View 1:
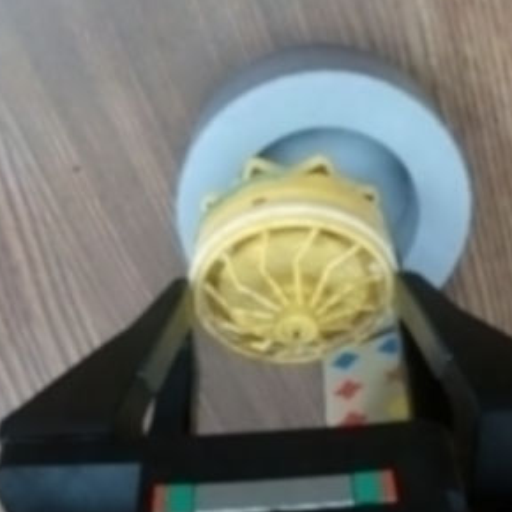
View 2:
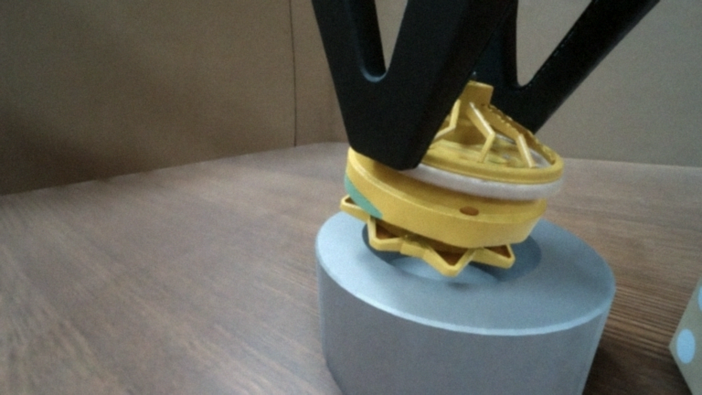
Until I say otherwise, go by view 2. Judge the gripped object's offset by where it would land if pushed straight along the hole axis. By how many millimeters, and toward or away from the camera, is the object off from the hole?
7 mm toward the camera.
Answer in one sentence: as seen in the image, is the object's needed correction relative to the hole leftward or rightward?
Its needed correction is rightward.
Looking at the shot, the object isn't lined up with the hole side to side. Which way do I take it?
Right
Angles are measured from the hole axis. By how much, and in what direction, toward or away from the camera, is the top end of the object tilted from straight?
8° toward the camera
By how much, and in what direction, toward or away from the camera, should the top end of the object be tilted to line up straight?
8° away from the camera
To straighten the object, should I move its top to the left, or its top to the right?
Top to the left
